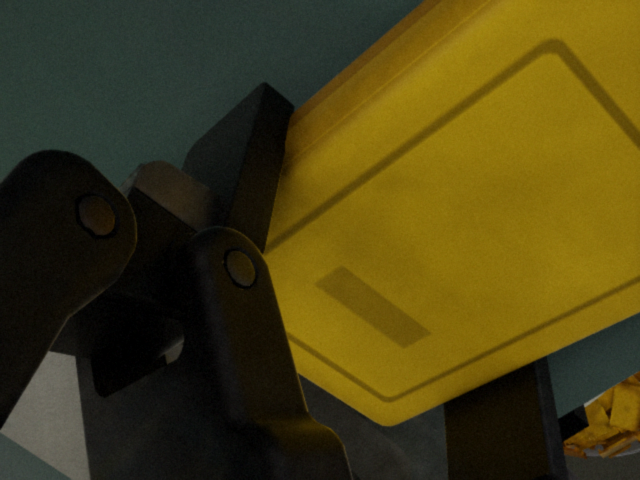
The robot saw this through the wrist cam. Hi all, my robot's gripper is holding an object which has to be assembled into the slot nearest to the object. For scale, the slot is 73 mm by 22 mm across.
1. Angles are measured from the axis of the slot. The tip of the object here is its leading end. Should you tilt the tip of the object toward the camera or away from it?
toward

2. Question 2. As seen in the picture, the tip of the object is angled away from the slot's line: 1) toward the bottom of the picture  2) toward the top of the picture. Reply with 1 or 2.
2

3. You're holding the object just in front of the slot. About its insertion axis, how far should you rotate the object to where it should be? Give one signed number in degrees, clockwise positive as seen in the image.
+12°

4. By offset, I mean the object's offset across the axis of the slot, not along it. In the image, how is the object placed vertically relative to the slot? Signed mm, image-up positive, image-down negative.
+12.4 mm

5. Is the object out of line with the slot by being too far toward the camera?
Yes

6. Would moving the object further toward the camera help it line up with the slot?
No
